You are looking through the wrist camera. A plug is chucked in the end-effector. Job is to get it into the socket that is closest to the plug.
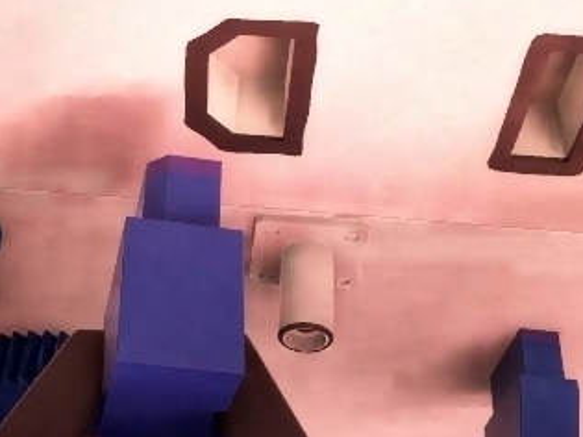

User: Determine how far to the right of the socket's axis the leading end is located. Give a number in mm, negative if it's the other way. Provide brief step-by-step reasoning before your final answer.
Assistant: Leading end at (173, 199), socket at (247, 90)
Gap along the axis ≈ 15.4 mm
Pushed straight in, it lands at (185, 102)
Its miss has a component of 60.6 px left
Scale that way ≈ 8.07 px/mm
Offset = 60.6 / 8.07 = 7.5 mm
Final answer: -7.5
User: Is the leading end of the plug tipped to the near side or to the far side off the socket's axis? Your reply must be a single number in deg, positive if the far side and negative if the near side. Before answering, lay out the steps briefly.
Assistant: If it were straight, the plug would be seen about 53° from end-on
It's seen about 54° from end-on
Its tail end leans 54 - 53 = 1° to the far side, so its leading end points to the near side
Final answer: -1
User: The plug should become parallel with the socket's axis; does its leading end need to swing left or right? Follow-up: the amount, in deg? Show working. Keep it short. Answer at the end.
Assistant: Leading end at (173, 199)
20 mm back along its center line: (166, 355)
If it were straight, that would be at (154, 352)
The difference has a component of 12.6 px right
At about 9.6 px/mm, that's 12.6 / 9.6 = 1.3 mm
Its tail end leans asin(1.3 / 20) = 4° that way, so its leading end points left
Final answer: 4° right
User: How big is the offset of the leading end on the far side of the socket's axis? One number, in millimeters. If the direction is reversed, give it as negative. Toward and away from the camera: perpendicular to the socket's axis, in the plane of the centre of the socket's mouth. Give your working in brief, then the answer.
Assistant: Leading end at (173, 199), socket at (247, 90)
Gap along the axis ≈ 15.4 mm
Pushed straight in, it lands at (185, 102)
Its miss has a component of 17.6 px to the far side
Scale that way ≈ 5.5 px/mm
Offset = 17.6 / 5.5 = 3.2 mm
Final answer: 3.2
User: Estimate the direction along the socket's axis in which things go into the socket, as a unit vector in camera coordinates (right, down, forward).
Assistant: [0.10, -0.78, 0.62]
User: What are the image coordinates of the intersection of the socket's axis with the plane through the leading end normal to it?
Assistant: (240, 189)
